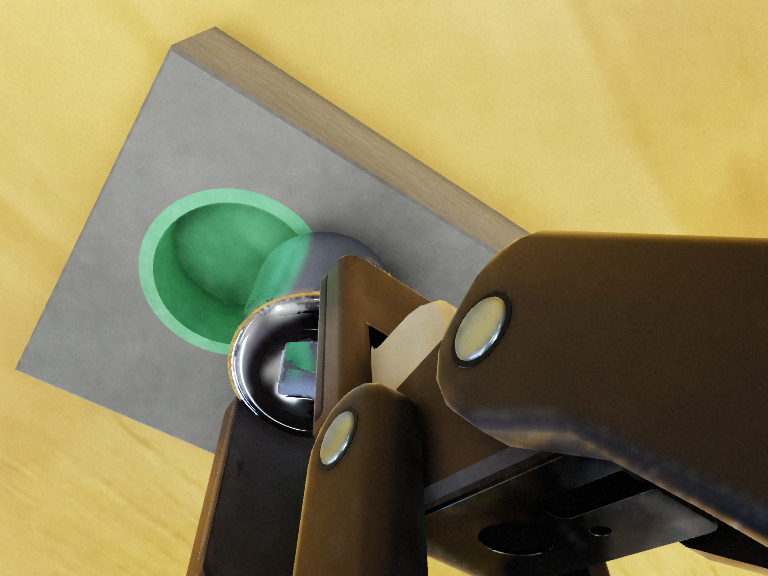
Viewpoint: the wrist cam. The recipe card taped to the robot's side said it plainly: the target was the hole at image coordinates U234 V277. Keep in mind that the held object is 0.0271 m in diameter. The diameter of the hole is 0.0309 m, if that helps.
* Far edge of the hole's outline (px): [224, 343]
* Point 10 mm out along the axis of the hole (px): [226, 302]
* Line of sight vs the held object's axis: 27.0 deg
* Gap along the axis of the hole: 1 mm
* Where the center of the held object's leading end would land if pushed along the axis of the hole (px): [325, 292]
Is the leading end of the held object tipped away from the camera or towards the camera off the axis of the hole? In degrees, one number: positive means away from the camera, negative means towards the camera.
+0.9
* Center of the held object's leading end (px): [325, 294]
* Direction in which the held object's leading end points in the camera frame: [-0.02, -0.44, 0.90]
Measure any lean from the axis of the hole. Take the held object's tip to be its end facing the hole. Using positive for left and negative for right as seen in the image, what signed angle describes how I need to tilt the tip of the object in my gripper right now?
2.7°
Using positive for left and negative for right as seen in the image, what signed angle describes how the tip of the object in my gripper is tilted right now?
-2.7°
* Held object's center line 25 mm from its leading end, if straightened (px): [321, 367]
